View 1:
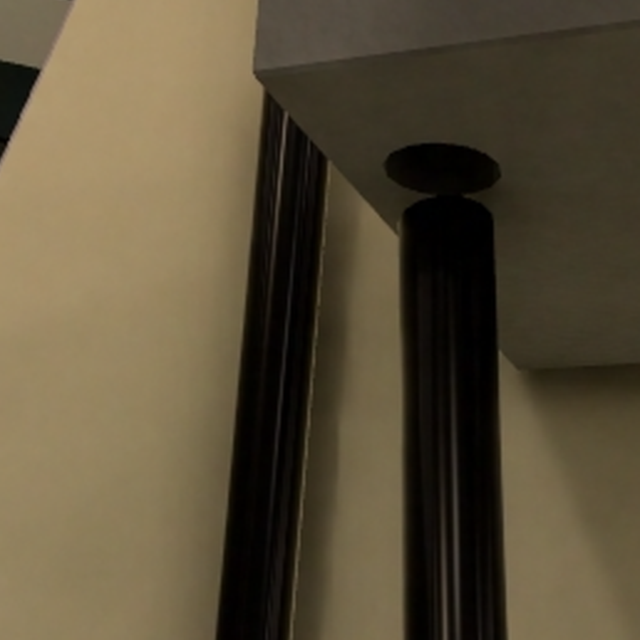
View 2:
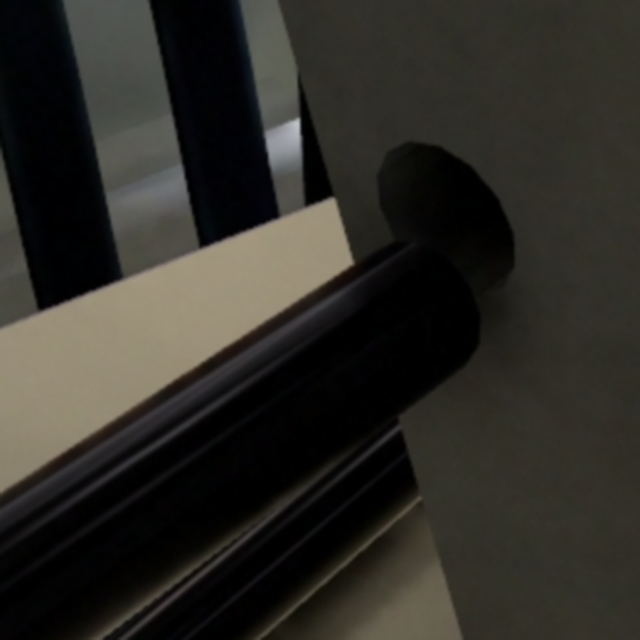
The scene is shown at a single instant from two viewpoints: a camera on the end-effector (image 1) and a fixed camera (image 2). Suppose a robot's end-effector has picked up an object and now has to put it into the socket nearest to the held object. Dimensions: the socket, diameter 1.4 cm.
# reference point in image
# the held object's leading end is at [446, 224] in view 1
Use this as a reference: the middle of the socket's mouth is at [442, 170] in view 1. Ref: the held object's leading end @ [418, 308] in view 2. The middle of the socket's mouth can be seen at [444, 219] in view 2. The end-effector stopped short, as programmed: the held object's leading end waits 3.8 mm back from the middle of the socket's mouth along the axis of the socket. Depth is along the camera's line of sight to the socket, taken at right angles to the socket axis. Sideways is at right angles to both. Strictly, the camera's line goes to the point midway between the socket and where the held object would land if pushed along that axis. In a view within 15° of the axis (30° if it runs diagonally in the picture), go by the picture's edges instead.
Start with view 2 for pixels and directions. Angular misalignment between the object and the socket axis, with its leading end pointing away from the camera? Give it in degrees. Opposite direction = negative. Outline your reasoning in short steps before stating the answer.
If it were straight, the object would be seen about 54° from end-on
It's seen about 42° from end-on
Its back end leans 54 - 42 = 12° nearer to the camera, so its leading end points further from the camera
Final answer: 12

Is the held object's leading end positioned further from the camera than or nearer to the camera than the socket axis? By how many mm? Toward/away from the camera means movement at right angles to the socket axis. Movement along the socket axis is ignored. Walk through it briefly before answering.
View 2: leading end at [418, 308], socket at [444, 219]
View 1: leading end at [446, 224], socket at [442, 170]
Let g be the gap along the axis, d the offset away from view 2's camera, and s the offset downward in view 2
s ≈ 4.2 mm
In view 2 it looks 6.0 mm out along the axis: 0.79 g + 0.61 d - 0.01 s = 6.0
In view 1 it looks 0.9 mm across the axis (right is positive): -0.54 d + 0.84 s = 0.9
Solving: g = 3.9 mm, d = 4.9 mm
Final answer: further, 4.9 mm

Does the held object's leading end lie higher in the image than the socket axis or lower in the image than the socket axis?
lower

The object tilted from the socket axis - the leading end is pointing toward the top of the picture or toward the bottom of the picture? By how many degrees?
down, 3°
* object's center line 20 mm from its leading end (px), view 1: [449, 369]
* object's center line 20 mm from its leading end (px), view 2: [268, 413]
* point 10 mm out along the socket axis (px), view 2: [362, 283]
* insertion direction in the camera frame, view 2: [0.70, -0.46, 0.55]
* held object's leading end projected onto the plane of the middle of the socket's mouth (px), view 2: [448, 284]
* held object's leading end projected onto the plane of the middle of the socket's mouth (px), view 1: [448, 194]

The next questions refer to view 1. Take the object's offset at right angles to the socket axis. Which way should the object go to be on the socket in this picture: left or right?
left

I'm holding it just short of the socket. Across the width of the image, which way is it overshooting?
To the right.

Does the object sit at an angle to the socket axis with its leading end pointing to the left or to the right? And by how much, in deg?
left, 4°

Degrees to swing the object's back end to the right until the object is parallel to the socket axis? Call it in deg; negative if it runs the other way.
-4
